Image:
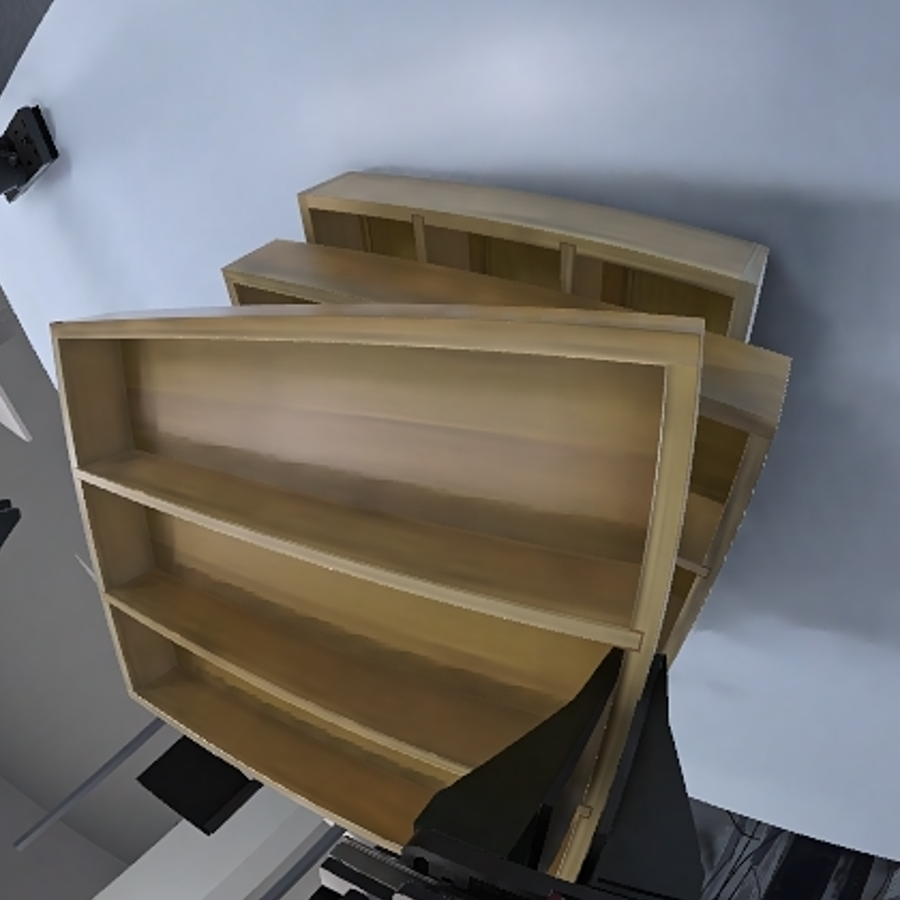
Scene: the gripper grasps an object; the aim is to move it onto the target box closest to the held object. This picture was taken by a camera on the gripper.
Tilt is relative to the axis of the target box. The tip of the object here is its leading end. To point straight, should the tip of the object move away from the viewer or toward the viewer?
toward

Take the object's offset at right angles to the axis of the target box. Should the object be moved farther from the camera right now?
Yes

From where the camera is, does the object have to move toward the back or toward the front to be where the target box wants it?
back

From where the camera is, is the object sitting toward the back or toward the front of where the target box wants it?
front

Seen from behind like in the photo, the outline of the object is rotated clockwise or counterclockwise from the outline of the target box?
counterclockwise

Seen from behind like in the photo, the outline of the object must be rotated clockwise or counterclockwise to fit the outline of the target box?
clockwise

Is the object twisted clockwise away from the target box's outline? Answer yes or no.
No

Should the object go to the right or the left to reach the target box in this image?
The right
